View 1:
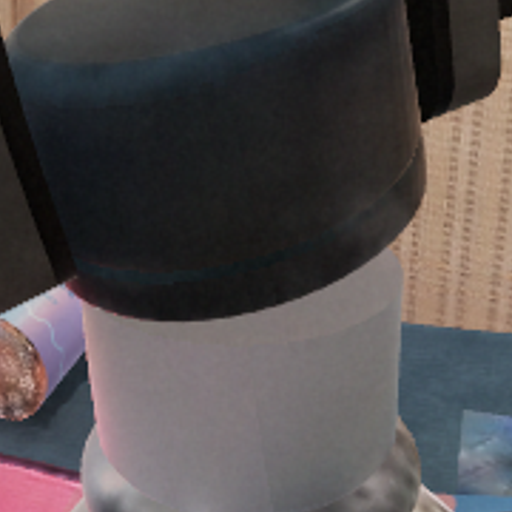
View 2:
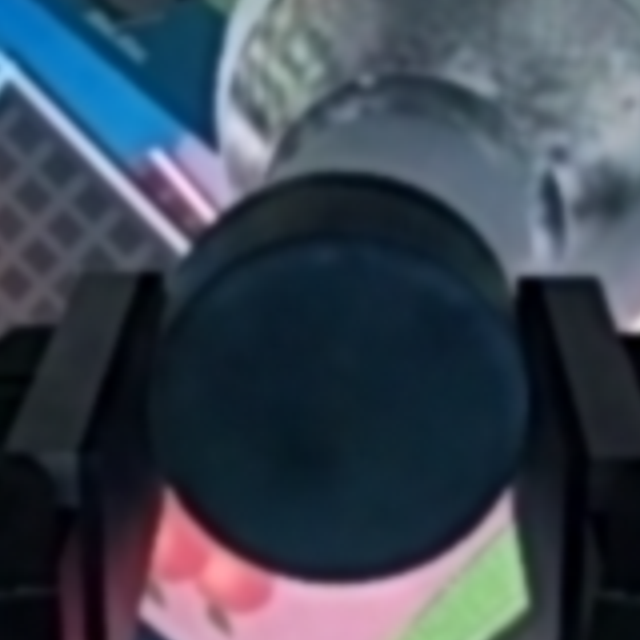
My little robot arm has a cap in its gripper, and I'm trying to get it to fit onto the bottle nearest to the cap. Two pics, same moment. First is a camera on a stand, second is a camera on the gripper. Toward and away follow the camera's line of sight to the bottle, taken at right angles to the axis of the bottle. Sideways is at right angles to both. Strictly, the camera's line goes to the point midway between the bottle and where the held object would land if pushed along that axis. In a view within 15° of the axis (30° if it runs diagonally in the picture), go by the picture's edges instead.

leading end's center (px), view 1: (235, 200)
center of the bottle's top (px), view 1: (241, 263)
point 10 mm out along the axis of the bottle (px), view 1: (242, 144)
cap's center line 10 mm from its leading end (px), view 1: (210, 86)
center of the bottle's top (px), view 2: (357, 302)
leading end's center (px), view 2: (340, 339)
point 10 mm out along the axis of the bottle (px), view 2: (326, 347)
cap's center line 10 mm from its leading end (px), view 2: (339, 383)
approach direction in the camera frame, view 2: [0.27, -0.30, 0.92]
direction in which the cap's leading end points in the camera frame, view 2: [0.00, -0.26, 0.97]
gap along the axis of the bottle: 4.9 mm
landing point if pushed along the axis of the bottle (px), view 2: (355, 317)
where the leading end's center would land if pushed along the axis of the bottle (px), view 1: (235, 256)

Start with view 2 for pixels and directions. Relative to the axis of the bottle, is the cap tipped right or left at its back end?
right

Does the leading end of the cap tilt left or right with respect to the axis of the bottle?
left

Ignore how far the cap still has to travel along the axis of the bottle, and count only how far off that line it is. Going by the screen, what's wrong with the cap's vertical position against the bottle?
It's low

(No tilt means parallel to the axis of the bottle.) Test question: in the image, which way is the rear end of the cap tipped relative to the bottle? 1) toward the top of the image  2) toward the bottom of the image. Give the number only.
1

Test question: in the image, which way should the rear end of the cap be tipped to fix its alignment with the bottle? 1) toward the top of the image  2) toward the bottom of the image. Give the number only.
2
